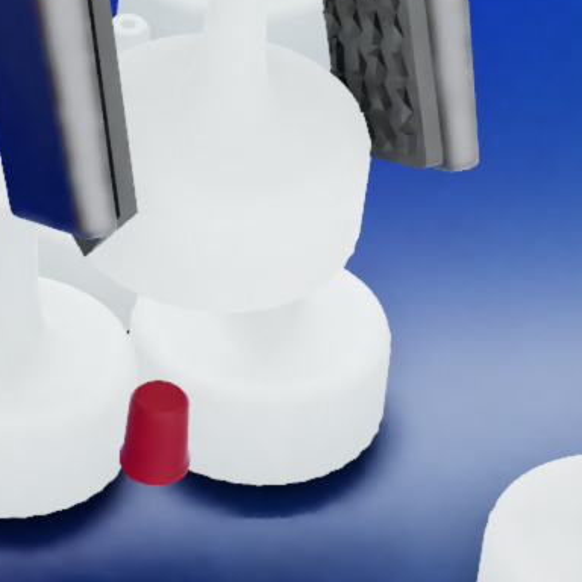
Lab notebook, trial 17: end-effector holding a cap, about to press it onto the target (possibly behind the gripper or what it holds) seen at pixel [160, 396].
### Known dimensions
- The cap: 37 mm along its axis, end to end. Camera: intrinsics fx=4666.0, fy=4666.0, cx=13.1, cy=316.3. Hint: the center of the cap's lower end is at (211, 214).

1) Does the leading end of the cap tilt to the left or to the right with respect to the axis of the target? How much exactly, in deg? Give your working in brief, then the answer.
Leading end at (211, 214)
20 mm back along its center line: (228, 75)
If it were straight, that would be at (224, 69)
The difference has a component of 4.8 px to the right
At about 9.22 px/mm, that's 4.8 / 9.22 = 0.5 mm
Its tail end leans asin(0.5 / 20) = 1° that way, so its leading end points to the left
Answer: 1° left

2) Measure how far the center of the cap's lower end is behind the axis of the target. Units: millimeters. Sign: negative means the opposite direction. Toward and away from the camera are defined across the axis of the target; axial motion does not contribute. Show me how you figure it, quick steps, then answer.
Leading end at (211, 214), target at (160, 396)
Gap along the axis ≈ 26.7 mm
Pushed straight on, it lands at (194, 396)
Its miss has a component of 3.7 px away from the viewer
Scale that way ≈ 5.64 px/mm
Offset = 3.7 / 5.64 = 0.7 mm
Answer: 0.7

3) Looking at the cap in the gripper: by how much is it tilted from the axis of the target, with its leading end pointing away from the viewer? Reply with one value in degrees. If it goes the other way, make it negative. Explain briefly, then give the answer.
Leading end at (211, 214)
20 mm back along its center line: (228, 75)
If it were straight, that would be at (224, 69)
The difference has a component of 5.0 px toward the viewer
At about 5.47 px/mm, that's 5.0 / 5.47 = 0.9 mm
Its tail end leans asin(0.9 / 20) = 3° that way, so its leading end points away from the viewer
Answer: 3

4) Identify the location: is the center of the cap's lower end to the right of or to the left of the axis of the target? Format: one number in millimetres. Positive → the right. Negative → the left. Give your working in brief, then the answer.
Leading end at (211, 214), target at (160, 396)
Gap along the axis ≈ 26.7 mm
Pushed straight on, it lands at (194, 396)
Its miss has a component of 34.3 px to the right
Scale that way ≈ 8.71 px/mm
Offset = 34.3 / 8.71 = 3.9 mm
Answer: 3.9
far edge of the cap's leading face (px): (219, 119)
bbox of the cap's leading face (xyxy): [62, 118, 359, 314]
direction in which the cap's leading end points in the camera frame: [-0.07, 0.74, 0.67]
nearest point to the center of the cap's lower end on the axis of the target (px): (175, 214)
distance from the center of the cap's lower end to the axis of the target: 4.0 mm
